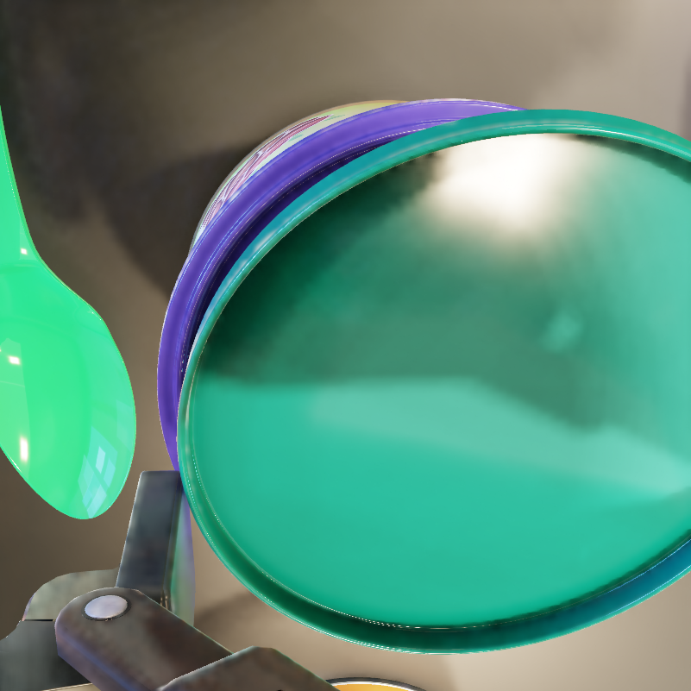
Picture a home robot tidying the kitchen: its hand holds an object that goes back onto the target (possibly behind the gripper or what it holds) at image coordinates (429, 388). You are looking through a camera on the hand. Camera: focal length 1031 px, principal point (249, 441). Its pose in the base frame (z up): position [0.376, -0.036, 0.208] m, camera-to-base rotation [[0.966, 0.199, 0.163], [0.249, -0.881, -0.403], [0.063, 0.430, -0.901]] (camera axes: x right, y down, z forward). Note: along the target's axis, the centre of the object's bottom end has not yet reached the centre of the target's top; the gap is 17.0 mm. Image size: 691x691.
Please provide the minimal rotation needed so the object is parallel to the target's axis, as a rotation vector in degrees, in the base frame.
[-10, 0, 0]

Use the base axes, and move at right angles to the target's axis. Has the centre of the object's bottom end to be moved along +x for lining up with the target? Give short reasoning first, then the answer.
Move right ≈ -3.9 mm, along [0.97, 0.25, 0.00]
Move down in the image ≈ 3.7 mm, along [0.25, -0.97, 0.00]
x: -3.9 × 0.97 + 3.7 × 0.25 = -2.9 mm
Final answer: no

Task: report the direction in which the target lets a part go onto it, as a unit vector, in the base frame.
[0.00, 0.00, -1.00]

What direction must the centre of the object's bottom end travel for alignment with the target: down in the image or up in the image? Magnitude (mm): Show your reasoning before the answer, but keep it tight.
Leading end at (483, 408), target at (429, 388)
Gap along the axis ≈ 17.0 mm
Pushed straight on, it lands at (455, 366)
Its miss has a component of 21.6 px up in the image
Scale that way ≈ 5.76 px/mm
Offset = 21.6 / 5.76 = 3.8 mm
Final answer: down, 3.8 mm

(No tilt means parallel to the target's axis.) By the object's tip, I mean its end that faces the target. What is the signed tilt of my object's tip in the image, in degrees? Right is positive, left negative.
3°

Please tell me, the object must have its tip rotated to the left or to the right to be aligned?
To the left.

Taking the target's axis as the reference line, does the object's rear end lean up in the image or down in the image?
down

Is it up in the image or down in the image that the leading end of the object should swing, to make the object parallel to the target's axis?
down

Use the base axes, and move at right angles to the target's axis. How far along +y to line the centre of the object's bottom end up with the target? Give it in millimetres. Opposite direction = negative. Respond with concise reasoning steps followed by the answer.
Move right ≈ -3.9 mm, along [0.97, 0.25, 0.00]
Move down in the image ≈ 3.7 mm, along [0.25, -0.97, 0.00]
y: -3.9 × 0.25 + 3.7 × -0.97 = -4.6 mm
Final answer: -4.6

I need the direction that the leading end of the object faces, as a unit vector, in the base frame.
[0.00, 0.18, -0.98]
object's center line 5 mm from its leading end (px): (490, 427)
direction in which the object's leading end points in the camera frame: [-0.01, -0.58, 0.81]
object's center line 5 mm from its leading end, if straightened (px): (493, 422)
